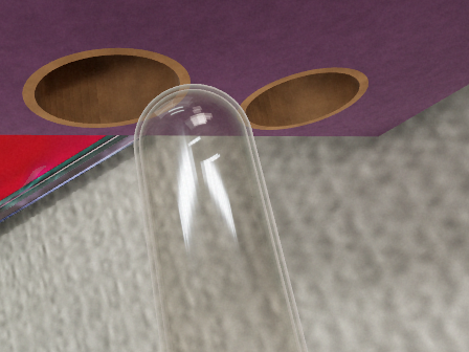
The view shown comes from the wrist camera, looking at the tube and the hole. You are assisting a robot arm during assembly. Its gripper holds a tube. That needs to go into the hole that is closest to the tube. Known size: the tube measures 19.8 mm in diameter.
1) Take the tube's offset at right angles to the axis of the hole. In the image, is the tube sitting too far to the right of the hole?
Yes
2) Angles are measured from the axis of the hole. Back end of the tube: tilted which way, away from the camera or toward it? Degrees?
Toward the camera, 4°
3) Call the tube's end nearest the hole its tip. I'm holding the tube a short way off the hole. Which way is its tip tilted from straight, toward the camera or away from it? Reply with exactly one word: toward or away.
away
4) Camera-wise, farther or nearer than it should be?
Nearer
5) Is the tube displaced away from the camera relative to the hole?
No
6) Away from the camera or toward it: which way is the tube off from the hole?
toward
